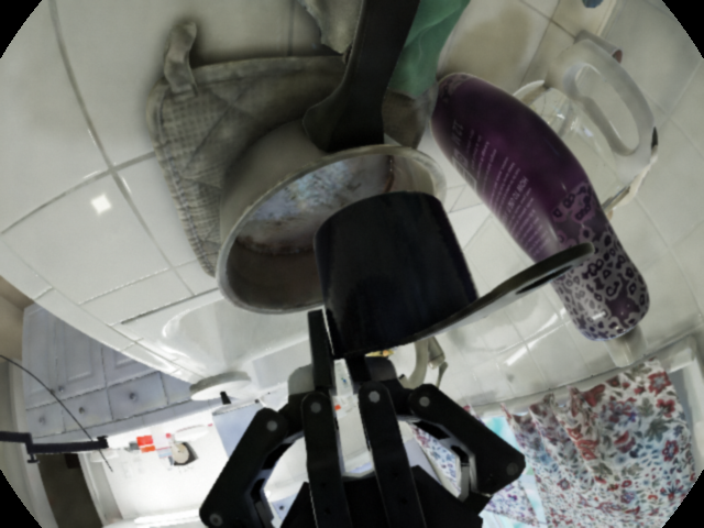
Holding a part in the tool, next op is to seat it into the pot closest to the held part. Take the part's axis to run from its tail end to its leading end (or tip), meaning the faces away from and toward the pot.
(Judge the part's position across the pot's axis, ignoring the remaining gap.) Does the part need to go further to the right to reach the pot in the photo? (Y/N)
N
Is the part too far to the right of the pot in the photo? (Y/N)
Y
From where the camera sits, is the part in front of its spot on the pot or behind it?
in front
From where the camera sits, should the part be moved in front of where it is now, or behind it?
behind
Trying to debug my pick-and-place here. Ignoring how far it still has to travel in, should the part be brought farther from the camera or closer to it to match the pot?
Farther
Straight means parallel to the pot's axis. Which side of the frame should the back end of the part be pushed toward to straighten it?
Right
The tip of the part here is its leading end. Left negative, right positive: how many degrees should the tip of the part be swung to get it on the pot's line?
-13.9°
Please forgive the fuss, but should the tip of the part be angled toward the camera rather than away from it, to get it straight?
No
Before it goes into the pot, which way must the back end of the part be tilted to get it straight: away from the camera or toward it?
The back end must be tilted 6.1° toward the camera.
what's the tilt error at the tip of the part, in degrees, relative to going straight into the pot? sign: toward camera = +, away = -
+6.1°
